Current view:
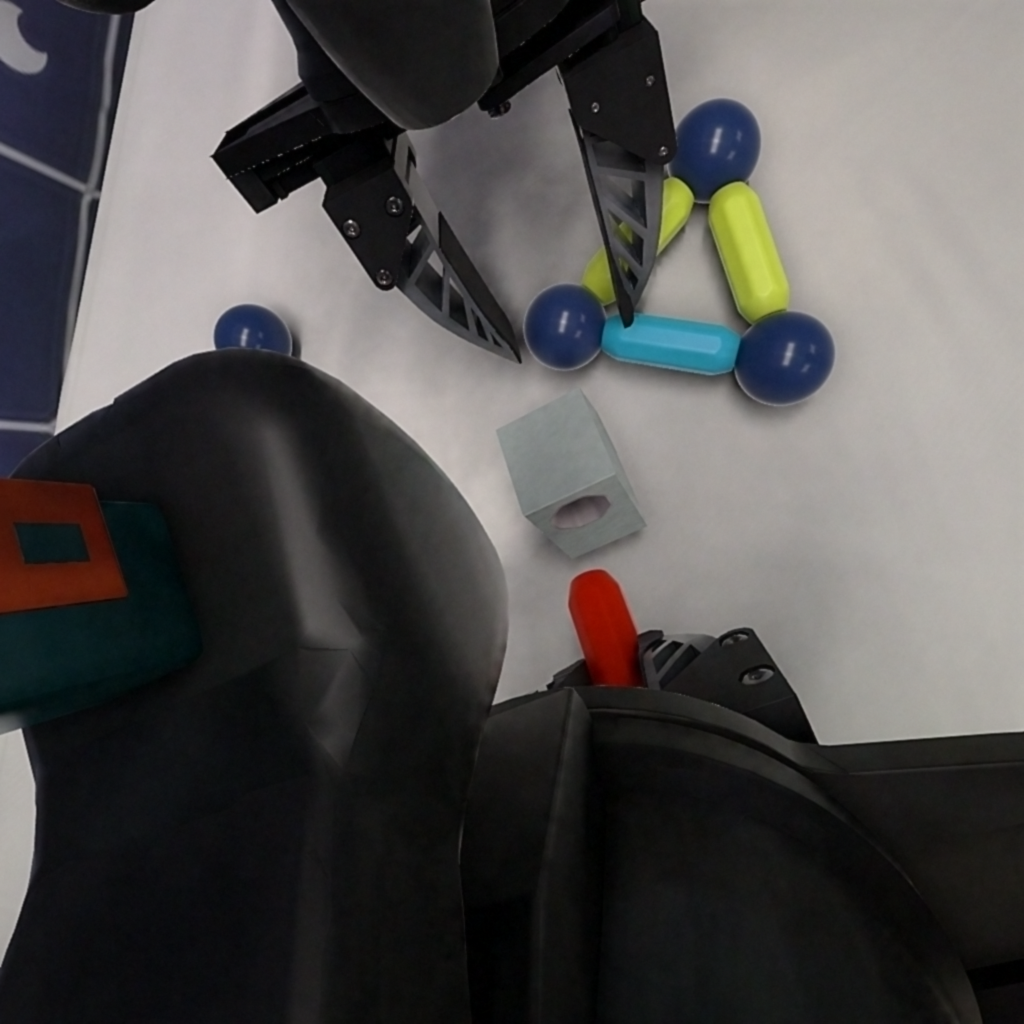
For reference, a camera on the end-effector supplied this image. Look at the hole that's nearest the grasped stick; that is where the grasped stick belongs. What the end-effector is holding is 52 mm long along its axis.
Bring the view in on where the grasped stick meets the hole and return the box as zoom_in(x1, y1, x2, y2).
zoom_in(370, 450, 660, 740)
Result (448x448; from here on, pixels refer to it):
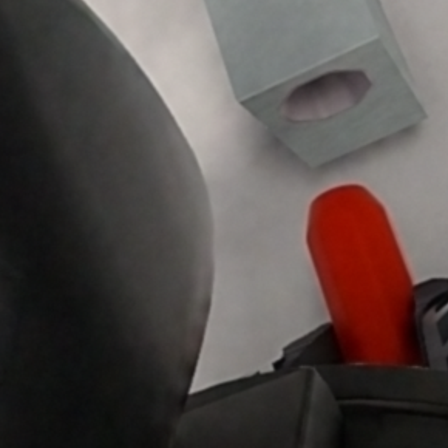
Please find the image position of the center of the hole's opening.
(326, 96)
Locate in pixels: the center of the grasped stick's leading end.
(337, 197)
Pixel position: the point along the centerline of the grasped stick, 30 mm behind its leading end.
(384, 330)
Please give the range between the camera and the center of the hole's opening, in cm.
20.4 cm
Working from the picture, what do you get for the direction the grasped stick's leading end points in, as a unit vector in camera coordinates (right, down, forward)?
[-0.24, -0.83, 0.51]
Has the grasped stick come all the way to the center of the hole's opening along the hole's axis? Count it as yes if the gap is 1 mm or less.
no
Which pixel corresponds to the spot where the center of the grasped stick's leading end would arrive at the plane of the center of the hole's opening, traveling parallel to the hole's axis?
(304, 106)
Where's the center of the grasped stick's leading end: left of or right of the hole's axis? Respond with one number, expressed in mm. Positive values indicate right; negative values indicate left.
-5.5
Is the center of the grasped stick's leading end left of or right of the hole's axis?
left
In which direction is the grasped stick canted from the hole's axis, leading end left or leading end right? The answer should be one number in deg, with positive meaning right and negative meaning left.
0
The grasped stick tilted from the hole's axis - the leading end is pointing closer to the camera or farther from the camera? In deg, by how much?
farther, 3°
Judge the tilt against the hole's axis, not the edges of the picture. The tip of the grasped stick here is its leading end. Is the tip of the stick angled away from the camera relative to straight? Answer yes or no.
yes
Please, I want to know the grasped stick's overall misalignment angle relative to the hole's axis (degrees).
3°
